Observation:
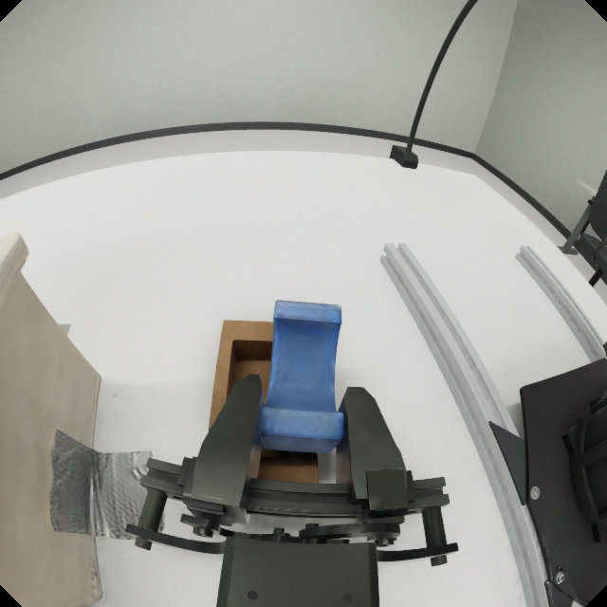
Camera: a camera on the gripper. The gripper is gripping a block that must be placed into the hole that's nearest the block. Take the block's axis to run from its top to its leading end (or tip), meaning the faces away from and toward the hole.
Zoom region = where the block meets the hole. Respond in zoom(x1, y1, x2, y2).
zoom(150, 280, 390, 520)
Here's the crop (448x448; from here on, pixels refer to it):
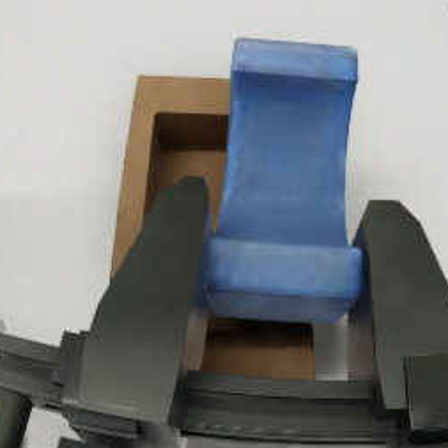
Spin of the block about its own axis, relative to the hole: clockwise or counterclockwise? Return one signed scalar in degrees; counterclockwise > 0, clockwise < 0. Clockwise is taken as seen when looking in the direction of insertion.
-5
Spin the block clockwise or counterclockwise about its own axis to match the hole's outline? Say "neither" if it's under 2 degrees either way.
counterclockwise
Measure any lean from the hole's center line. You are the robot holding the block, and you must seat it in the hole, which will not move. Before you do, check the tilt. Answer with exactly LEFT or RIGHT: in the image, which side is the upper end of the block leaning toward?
LEFT
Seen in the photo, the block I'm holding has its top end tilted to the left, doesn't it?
Yes
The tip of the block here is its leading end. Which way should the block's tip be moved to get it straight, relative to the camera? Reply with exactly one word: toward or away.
toward
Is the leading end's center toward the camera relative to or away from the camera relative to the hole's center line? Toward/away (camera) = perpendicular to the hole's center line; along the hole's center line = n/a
away
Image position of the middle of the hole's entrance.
(203,212)
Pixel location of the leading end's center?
(282,205)
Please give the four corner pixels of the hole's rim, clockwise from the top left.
(154,111), (262,115), (266,331), (133,326)
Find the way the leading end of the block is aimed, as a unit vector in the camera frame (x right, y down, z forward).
[-0.07, 0.63, 0.78]
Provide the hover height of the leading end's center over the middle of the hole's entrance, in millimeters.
3.4 mm
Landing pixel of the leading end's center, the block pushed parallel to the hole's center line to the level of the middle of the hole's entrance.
(280,210)
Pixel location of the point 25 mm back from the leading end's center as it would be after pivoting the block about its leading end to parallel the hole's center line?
(293,157)
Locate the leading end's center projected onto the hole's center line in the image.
(202,207)
